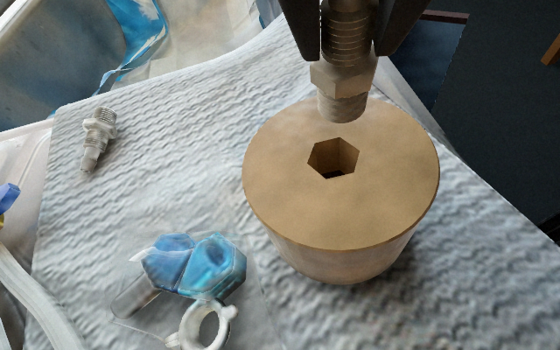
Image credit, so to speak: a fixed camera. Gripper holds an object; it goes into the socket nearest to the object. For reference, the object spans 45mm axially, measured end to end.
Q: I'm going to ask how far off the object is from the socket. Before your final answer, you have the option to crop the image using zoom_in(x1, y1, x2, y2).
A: zoom_in(180, 0, 460, 280)
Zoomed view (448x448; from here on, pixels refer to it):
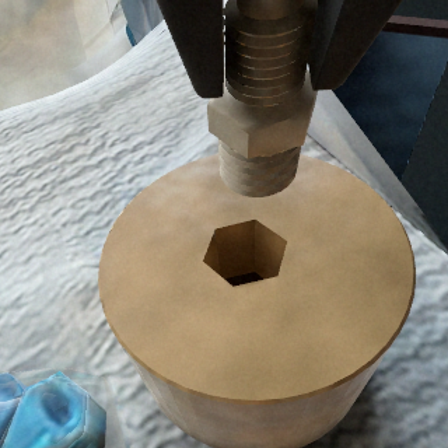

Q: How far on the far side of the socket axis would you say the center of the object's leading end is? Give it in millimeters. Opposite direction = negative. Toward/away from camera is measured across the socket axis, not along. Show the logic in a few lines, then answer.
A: Leading end at (257, 169), socket at (244, 251)
Gap along the axis ≈ 16.9 mm
Pushed straight in, it lands at (256, 230)
Its miss has a component of 20.7 px further from the camera
Scale that way ≈ 3.79 px/mm
Offset = 20.7 / 3.79 = 5.5 mm
=> 5.5

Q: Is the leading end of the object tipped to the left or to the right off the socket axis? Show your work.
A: Leading end at (257, 169)
20 mm back along its center line: (265, 69)
If it were straight, that would be at (259, 60)
The difference has a component of 5.8 px to the right
At about 7.51 px/mm, that's 5.8 / 7.51 = 0.8 mm
Its tail end leans asin(0.8 / 20) = 2° that way, so its leading end points to the left
=> Left

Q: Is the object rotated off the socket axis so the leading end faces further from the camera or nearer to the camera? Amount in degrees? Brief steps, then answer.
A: Leading end at (257, 169)
20 mm back along its center line: (265, 69)
If it were straight, that would be at (259, 60)
The difference has a component of 8.9 px nearer to the camera
At about 4.12 px/mm, that's 8.9 / 4.12 = 2.2 mm
Its tail end leans asin(2.2 / 20) = 6° that way, so its leading end points further from the camera
=> 6° further
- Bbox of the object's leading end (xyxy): [219, 141, 296, 199]
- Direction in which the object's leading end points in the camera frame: [0.15, 0.45, 0.88]
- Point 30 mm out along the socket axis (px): (241, 129)
